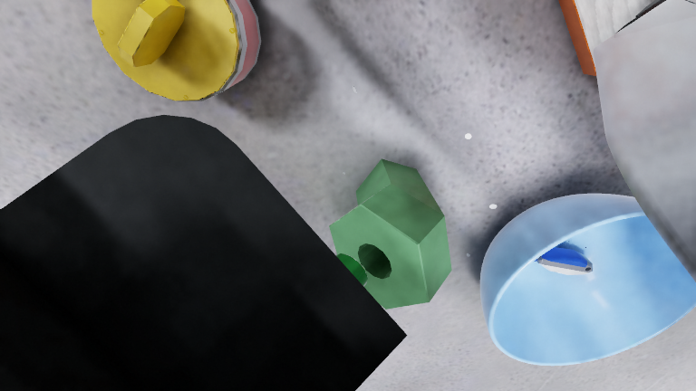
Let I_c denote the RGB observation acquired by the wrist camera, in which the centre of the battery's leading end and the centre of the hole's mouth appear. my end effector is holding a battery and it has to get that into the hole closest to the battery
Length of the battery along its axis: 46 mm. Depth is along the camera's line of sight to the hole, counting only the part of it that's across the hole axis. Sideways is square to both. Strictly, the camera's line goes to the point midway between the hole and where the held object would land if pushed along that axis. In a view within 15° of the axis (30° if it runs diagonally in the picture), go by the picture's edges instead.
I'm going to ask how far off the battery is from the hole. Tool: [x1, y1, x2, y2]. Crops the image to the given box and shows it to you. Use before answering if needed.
[290, 180, 430, 320]
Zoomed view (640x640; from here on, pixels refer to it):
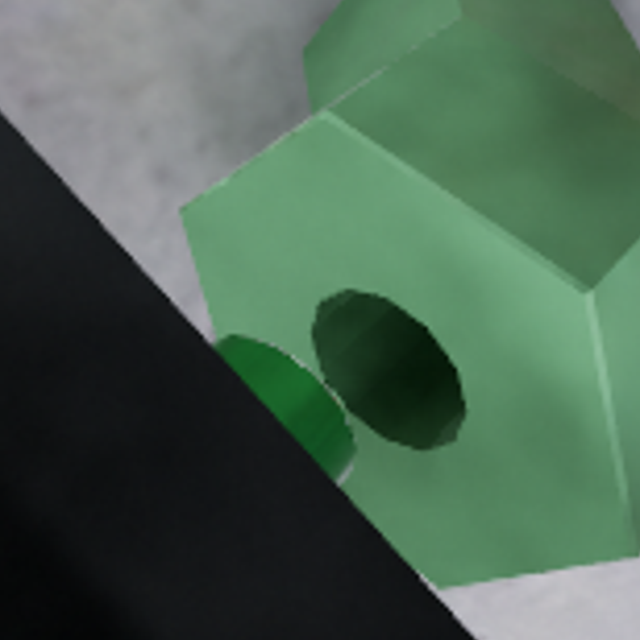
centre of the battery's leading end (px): [286, 399]
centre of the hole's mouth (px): [385, 370]
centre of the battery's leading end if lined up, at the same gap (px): [274, 477]
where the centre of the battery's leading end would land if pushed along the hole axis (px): [402, 294]
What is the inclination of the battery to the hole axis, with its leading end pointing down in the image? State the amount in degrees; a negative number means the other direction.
-6
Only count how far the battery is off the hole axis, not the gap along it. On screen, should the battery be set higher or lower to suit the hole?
lower
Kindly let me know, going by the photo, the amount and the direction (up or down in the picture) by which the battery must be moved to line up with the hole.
Down, 4.5 mm
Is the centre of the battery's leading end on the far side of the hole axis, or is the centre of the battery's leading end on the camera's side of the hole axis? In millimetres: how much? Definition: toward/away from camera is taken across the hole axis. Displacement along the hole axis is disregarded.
10.6 mm to the camera's side
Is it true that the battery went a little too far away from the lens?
No
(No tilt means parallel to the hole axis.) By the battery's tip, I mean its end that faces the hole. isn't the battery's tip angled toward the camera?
yes
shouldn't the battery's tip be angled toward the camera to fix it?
no
